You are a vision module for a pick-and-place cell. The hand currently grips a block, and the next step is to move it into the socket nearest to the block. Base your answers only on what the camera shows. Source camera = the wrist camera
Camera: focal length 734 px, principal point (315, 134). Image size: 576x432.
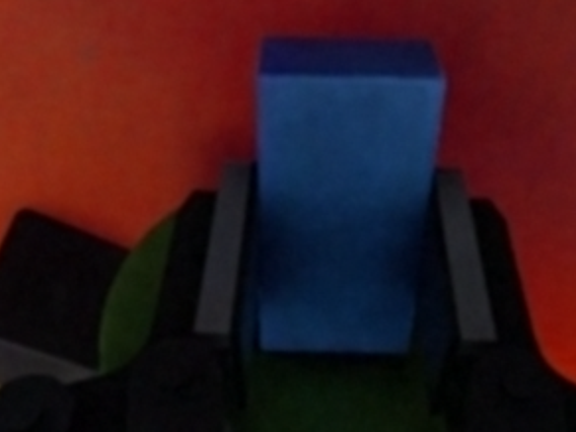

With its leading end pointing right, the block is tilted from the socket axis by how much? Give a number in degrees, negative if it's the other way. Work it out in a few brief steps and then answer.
Leading end at (333, 326)
50 mm back along its center line: (344, 113)
If it were straight, that would be at (387, 142)
The difference has a component of 50.3 px left
At about 6.04 px/mm, that's 50.3 / 6.04 = 8.3 mm
Its back end leans asin(8.3 / 50) = 10° that way, so its leading end points right
=> 10
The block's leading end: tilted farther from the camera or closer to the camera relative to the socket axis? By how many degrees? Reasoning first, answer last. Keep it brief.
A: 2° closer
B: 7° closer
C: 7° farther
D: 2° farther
If it were straight, the block would be seen about 37° from end-on
It's seen about 44° from end-on
Its back end leans 44 - 37 = 7° farther from the camera, so its leading end points closer to the camera
=> B
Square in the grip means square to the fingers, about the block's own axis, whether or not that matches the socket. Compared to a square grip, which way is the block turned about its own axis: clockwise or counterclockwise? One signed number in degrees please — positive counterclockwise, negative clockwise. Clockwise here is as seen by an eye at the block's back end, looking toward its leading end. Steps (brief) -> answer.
Across its leading end, its midline runs from (261, 324) to (404, 328)
Square in the fingers, that would run from (261, 324) to (404, 328)
So it's rolled about 0°
=> 0
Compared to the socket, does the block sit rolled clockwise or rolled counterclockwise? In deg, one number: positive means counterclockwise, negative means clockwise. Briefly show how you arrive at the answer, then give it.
Across its leading end, its midline runs from (261, 324) to (404, 328)
Matched to the socket, that would run from (261, 323) to (404, 329)
So it's rolled about 1° counterclockwise
=> 1
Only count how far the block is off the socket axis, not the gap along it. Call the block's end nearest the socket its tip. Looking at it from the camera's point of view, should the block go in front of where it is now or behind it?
behind
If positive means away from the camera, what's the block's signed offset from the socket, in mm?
-2.5 mm
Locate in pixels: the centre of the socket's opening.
(329, 325)
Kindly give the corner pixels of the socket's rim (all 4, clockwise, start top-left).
(258, 282), (400, 302), (405, 371), (250, 350)
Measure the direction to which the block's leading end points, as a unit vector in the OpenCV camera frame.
[-0.03, 0.86, 0.51]
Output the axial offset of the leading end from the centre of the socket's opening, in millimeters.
3.3 mm
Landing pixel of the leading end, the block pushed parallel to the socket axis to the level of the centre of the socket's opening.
(330, 335)
